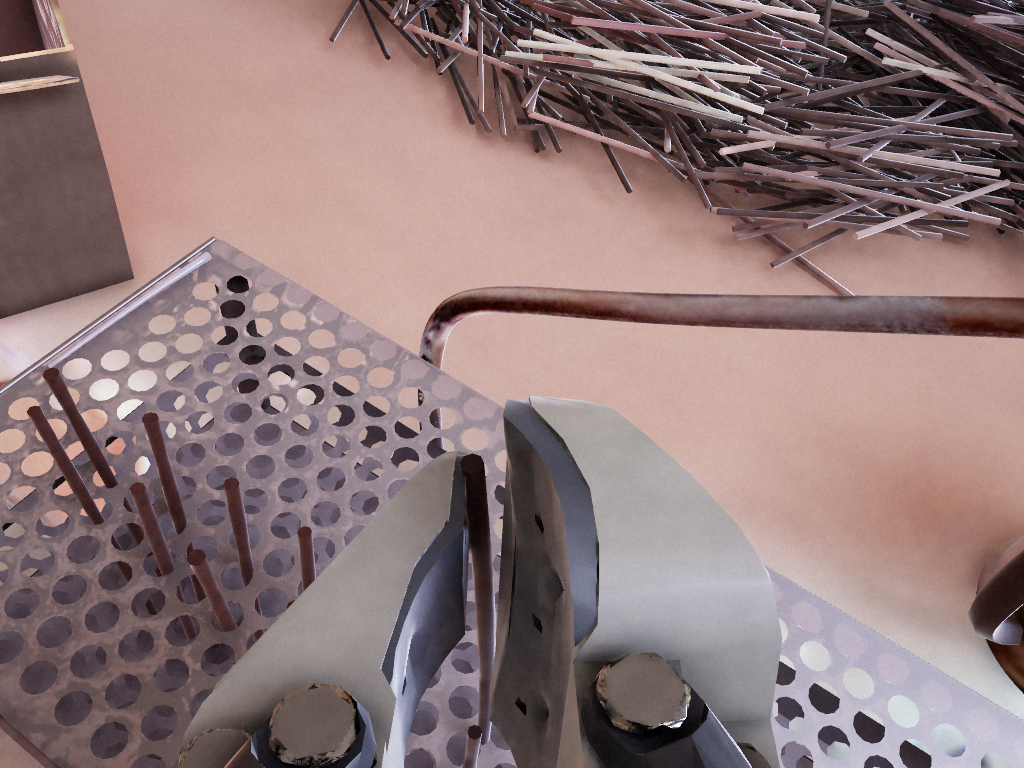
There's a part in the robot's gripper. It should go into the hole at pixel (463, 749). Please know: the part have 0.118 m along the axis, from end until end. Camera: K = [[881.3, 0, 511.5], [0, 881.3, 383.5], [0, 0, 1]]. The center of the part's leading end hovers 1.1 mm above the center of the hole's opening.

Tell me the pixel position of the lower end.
[483, 738]

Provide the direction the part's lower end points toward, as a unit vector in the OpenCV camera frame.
[-0.01, 0.61, 0.79]

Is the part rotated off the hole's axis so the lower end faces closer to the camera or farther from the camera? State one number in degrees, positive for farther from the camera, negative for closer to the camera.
1

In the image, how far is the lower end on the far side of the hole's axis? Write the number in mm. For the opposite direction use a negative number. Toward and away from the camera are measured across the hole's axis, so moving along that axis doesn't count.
3

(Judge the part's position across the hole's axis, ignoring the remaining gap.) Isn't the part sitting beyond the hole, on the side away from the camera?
Yes

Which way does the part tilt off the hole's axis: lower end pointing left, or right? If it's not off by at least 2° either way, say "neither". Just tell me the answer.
Right

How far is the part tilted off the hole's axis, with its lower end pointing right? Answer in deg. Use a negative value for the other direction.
5

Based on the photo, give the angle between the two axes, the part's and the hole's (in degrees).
5°
